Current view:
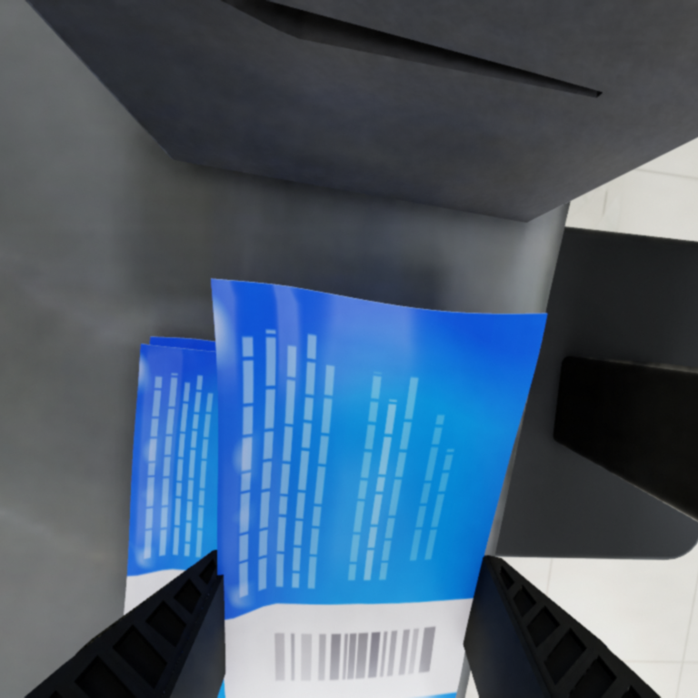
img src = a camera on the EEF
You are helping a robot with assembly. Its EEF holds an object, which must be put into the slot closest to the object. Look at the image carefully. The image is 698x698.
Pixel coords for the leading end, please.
(394, 294)
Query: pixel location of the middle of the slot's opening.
(421, 56)
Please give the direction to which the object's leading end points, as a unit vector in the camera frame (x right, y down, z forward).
[0.10, -0.96, -0.25]
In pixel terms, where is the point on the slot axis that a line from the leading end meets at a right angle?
(396, 290)
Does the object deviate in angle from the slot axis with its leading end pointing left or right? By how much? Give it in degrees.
0°
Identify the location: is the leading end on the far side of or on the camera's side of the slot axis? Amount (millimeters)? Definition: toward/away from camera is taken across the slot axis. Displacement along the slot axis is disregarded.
far side, 4.9 mm
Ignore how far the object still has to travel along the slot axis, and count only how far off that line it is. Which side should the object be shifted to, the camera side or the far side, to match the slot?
The camera side, 4.9 mm.
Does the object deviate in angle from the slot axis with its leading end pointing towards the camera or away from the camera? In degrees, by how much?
towards, 11°
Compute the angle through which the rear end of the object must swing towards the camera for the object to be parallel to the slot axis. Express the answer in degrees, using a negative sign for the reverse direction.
11
